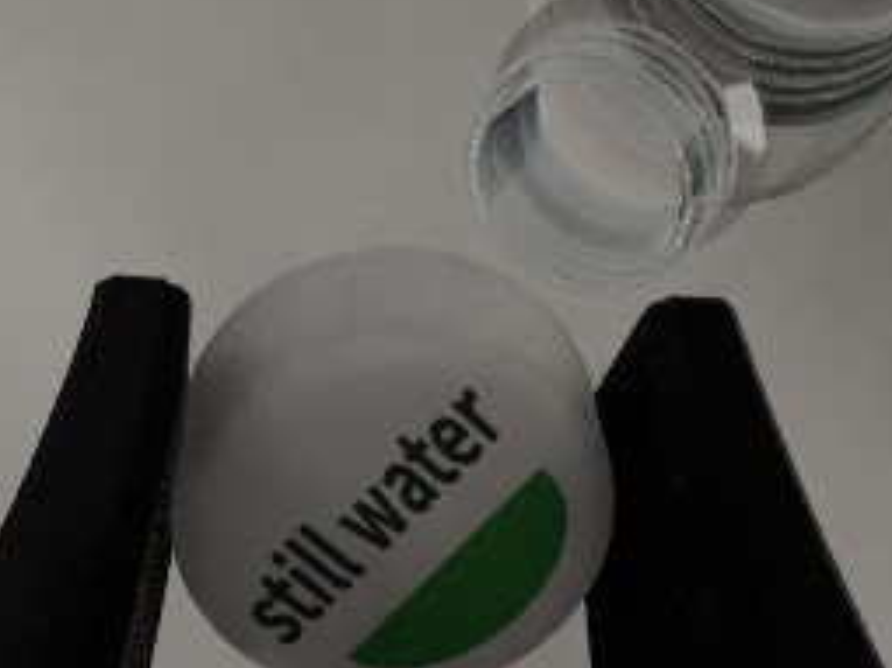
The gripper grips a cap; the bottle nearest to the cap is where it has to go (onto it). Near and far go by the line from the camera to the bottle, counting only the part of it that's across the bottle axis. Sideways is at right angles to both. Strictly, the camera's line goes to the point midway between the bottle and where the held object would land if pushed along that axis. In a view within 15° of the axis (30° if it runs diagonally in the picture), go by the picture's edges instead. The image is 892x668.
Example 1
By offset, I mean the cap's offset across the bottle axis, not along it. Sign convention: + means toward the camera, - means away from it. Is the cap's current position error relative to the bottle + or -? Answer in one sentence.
The error is -.

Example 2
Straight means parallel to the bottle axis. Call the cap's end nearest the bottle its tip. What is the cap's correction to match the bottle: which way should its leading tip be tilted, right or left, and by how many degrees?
Right, 22.6 degrees

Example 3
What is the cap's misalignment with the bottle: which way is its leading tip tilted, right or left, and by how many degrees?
Left, 22.6 degrees
